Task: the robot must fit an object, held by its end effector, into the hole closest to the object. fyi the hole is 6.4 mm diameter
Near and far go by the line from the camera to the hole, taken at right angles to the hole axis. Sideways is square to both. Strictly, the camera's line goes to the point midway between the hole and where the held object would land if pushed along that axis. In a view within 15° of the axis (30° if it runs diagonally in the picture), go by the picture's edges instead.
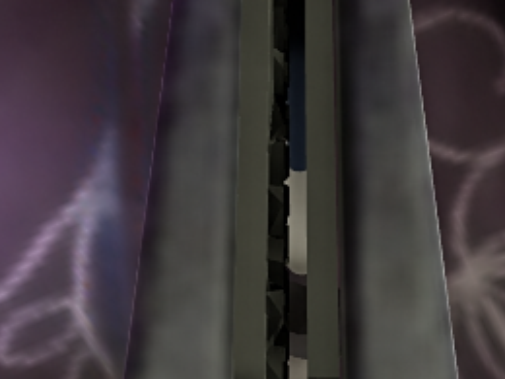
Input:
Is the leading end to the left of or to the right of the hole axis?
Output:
left
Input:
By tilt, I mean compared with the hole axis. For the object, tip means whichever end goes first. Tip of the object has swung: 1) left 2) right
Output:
2
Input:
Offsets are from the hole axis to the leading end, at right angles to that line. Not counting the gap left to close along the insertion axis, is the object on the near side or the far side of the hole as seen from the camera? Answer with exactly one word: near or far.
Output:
far
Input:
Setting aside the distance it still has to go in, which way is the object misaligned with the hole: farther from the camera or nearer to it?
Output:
Farther
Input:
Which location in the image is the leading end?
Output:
(302, 268)
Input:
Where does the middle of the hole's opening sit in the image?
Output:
(296, 307)
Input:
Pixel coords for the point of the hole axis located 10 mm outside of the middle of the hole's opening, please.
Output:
(334, 242)
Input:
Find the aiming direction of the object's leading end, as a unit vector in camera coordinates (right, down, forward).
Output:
[0.07, 0.80, 0.59]
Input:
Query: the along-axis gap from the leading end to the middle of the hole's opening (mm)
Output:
2 mm
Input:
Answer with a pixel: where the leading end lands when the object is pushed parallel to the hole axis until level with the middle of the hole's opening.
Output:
(296, 278)
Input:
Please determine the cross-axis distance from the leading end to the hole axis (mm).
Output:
4 mm
